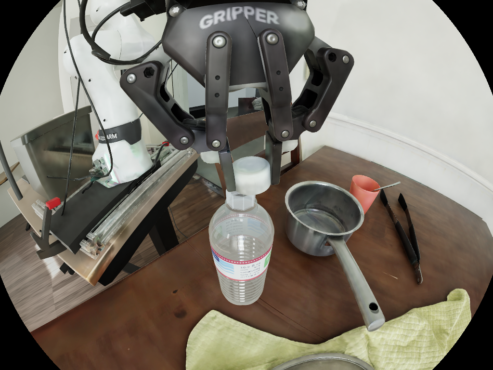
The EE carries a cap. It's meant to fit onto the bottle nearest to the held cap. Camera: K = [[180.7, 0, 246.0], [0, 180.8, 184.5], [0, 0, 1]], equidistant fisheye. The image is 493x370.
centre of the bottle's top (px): (241, 188)
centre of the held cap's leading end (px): (251, 183)
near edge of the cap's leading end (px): (252, 195)
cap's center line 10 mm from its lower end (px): (250, 172)
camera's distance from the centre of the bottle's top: 14.7 cm
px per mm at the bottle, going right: 1.2
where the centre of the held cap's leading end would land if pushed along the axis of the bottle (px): (251, 189)
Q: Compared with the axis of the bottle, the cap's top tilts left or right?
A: left
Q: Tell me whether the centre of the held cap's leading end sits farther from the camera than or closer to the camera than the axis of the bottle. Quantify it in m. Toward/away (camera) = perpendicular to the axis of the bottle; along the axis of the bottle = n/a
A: 0.0015 m closer
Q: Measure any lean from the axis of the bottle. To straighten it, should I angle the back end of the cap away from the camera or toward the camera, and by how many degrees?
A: Away from the camera, 3 degrees
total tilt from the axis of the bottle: 6°
